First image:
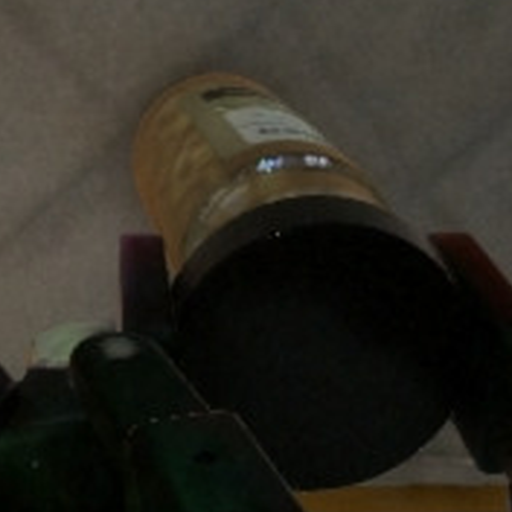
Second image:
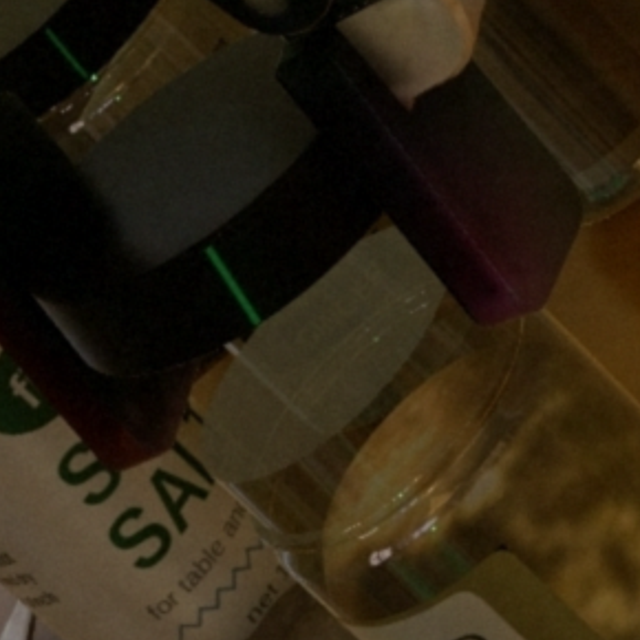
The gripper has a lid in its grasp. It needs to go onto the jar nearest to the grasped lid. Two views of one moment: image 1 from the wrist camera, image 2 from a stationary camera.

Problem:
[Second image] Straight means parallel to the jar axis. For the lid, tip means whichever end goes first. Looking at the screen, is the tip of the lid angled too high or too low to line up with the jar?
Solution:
Too low

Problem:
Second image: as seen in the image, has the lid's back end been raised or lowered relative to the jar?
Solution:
it's been raised.

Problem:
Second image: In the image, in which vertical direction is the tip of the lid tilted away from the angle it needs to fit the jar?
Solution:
Down

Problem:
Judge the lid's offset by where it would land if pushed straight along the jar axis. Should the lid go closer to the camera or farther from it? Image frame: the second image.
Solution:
Farther

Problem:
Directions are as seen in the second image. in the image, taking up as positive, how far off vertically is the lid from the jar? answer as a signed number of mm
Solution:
+3.8 mm

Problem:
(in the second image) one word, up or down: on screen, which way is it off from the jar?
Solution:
up

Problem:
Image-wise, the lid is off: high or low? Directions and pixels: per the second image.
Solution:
High
